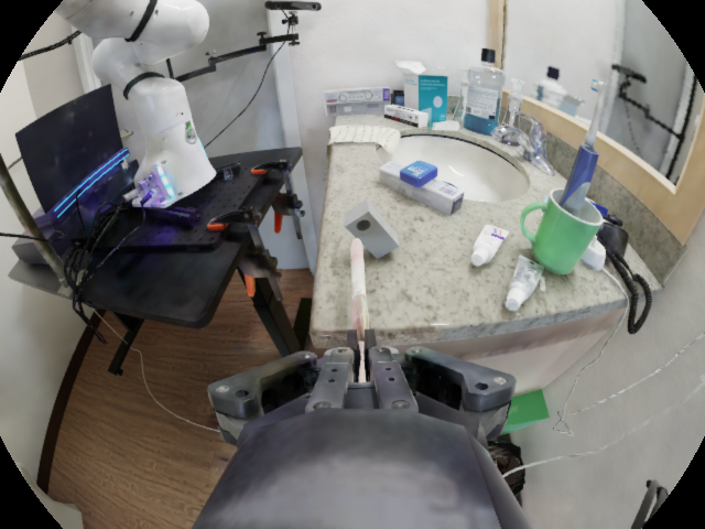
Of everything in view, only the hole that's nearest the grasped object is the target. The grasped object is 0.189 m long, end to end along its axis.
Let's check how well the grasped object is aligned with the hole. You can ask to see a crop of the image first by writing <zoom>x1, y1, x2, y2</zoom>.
<zoom>300, 180, 420, 300</zoom>
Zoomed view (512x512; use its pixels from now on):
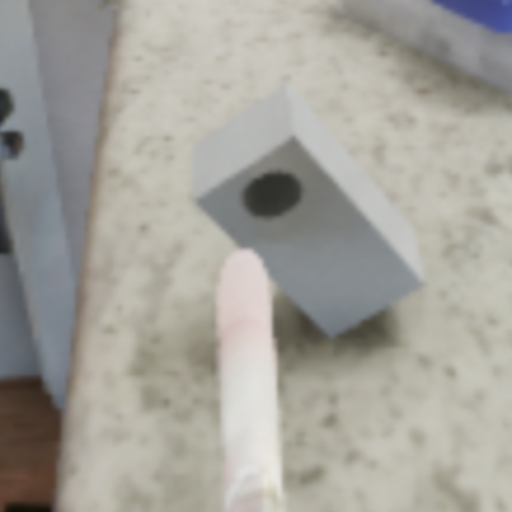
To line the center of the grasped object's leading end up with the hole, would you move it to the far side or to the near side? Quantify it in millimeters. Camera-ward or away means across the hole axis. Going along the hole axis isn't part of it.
4.3 mm to the near side
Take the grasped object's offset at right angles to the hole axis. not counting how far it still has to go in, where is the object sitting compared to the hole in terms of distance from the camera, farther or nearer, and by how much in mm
farther, 4.3 mm
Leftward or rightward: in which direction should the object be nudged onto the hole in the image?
Rightward
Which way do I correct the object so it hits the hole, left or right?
right
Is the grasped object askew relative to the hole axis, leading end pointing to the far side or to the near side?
far side
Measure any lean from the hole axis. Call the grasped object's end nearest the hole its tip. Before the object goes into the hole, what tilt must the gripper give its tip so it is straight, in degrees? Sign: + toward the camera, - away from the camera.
+2°
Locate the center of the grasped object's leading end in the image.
(241, 259)
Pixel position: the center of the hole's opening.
(272, 195)
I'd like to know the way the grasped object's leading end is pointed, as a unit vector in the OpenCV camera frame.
[-0.02, -0.67, 0.75]
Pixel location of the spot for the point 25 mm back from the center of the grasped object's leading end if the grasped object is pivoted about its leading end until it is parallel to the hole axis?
(246, 332)
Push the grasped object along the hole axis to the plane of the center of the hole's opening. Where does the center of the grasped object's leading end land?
(238, 212)
